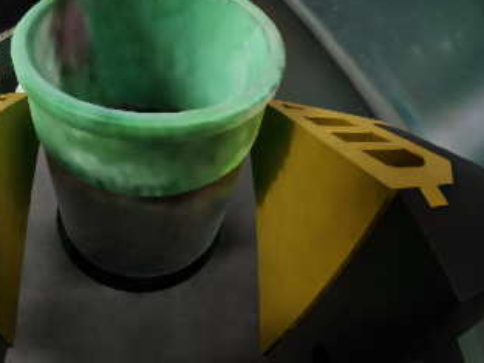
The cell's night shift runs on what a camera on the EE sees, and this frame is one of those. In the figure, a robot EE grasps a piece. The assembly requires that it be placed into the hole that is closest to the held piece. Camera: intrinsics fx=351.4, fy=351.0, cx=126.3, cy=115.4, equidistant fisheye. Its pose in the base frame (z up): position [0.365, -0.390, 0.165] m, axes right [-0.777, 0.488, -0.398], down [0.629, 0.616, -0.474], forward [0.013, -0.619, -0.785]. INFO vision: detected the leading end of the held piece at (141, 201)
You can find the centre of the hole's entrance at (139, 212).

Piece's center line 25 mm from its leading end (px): (144, 159)
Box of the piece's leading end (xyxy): [61, 140, 221, 278]
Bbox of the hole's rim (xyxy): [57, 147, 221, 292]
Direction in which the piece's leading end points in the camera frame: [0.01, 0.69, 0.72]
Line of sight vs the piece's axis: 30 degrees
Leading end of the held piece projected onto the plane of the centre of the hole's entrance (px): (141, 203)
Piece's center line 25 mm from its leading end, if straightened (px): (144, 160)
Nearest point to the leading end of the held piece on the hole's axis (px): (140, 210)

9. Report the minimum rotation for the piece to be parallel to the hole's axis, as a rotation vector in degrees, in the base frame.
[0, 0, 0]

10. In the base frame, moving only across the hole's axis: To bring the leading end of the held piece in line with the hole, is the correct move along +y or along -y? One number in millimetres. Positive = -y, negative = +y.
-3

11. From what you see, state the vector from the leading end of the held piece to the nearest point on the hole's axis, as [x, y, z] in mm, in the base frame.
[2.2, 2.7, 1.0]

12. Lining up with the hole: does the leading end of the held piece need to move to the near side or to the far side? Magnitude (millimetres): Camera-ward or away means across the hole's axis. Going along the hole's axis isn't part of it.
4 mm to the near side

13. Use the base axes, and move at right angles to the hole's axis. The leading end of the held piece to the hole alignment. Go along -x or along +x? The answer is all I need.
+x
